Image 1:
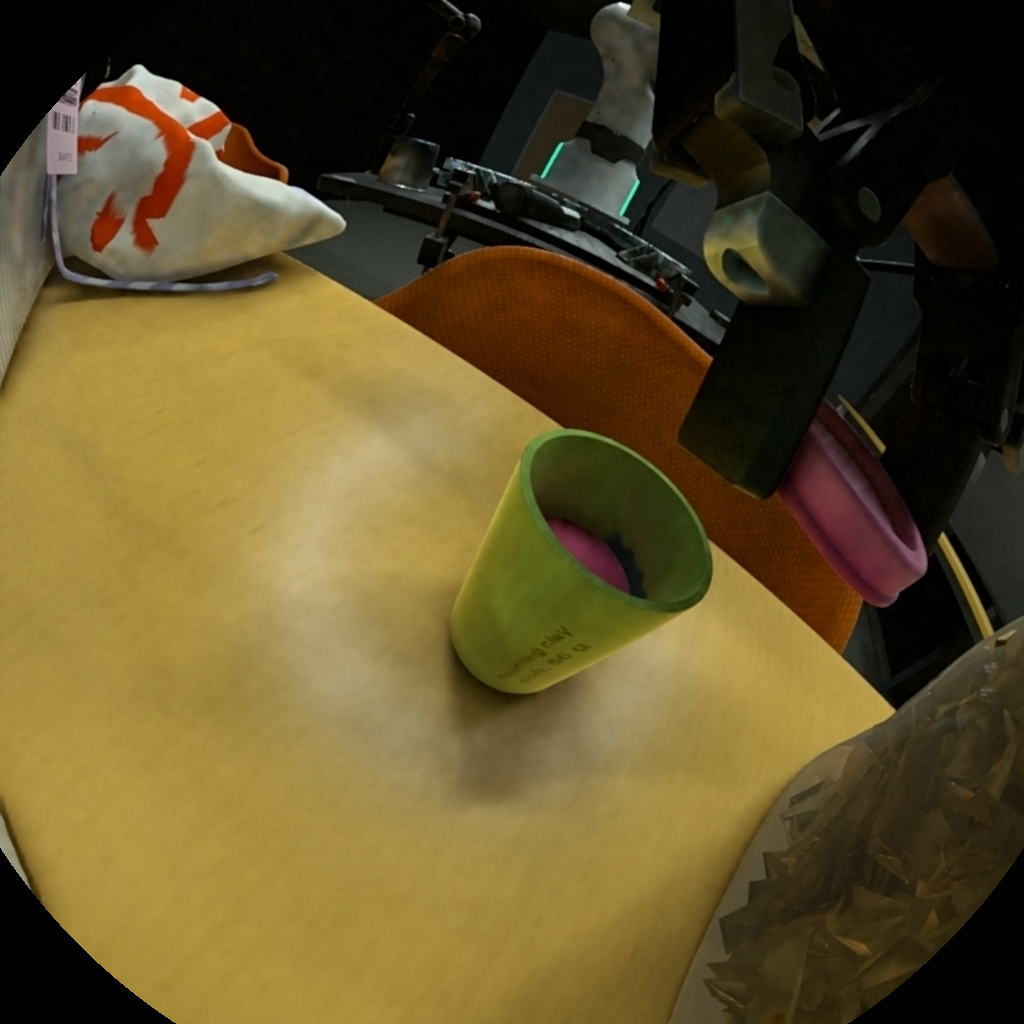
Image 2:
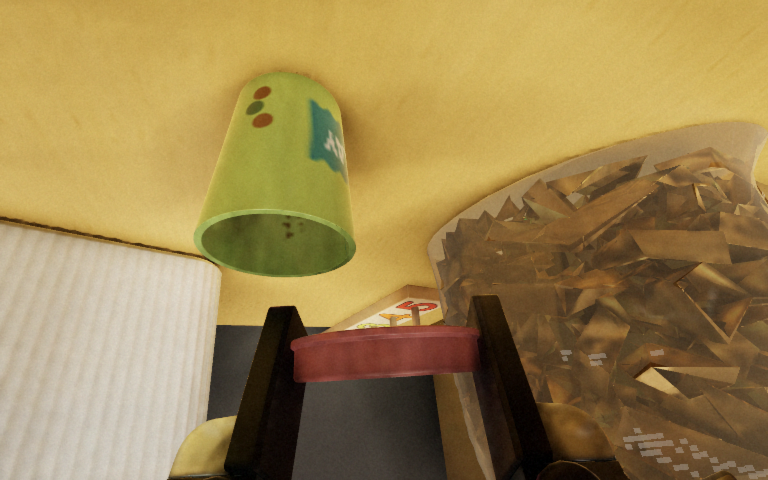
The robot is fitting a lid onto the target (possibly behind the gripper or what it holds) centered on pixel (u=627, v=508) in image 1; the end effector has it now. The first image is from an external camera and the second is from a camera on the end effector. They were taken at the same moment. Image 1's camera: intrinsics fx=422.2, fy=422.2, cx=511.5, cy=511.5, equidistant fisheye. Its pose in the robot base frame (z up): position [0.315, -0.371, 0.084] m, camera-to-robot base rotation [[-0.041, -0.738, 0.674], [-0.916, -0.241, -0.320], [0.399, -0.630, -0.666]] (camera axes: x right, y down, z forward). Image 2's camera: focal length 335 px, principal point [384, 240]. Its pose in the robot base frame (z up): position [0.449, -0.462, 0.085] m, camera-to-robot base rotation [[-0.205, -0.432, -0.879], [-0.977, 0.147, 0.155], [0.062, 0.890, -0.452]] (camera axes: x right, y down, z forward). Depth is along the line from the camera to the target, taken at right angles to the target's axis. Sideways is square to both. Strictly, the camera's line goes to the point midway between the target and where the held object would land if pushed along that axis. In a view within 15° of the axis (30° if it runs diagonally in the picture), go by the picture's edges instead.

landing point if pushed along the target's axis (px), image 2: [379, 249]
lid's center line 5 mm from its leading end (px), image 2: [386, 358]
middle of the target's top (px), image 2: [279, 250]

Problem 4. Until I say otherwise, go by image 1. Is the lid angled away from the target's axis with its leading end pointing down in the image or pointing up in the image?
up

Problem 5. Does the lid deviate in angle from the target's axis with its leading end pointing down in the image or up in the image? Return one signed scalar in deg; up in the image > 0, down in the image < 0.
3
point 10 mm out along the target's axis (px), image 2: [276, 282]
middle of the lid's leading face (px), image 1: [826, 490]
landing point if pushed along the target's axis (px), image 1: [736, 571]
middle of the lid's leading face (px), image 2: [385, 338]
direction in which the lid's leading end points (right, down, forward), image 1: [-0.38, 0.57, 0.73]
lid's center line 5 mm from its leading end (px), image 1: [844, 474]
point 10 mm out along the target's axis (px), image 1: [657, 472]
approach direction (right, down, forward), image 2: [-0.06, -0.89, 0.45]

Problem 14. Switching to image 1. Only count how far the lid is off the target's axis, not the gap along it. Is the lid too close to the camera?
No.

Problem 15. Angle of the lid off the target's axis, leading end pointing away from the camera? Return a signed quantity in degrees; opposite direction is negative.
4
